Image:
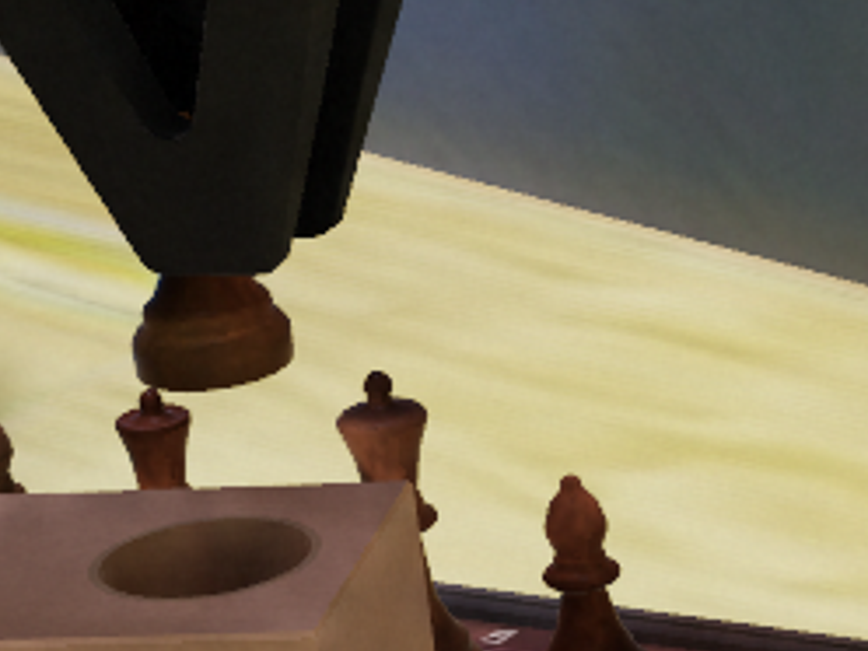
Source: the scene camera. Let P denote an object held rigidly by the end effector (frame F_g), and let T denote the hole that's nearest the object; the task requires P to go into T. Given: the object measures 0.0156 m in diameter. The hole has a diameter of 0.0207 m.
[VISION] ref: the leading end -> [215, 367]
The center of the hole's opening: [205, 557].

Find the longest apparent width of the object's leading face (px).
160 px
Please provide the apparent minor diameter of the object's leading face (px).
48 px
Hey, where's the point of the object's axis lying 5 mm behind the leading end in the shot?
[208, 318]
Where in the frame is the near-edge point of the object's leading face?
[219, 391]
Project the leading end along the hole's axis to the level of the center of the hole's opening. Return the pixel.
[236, 515]
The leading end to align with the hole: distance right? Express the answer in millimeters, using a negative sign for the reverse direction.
-3.5
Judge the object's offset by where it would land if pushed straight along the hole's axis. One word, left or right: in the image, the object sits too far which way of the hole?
right
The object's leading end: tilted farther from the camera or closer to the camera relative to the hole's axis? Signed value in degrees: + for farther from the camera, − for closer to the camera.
-1
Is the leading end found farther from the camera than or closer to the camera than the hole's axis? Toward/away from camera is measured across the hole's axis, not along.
Farther
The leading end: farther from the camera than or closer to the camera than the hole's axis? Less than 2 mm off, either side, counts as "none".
Farther
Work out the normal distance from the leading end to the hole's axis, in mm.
11.3 mm
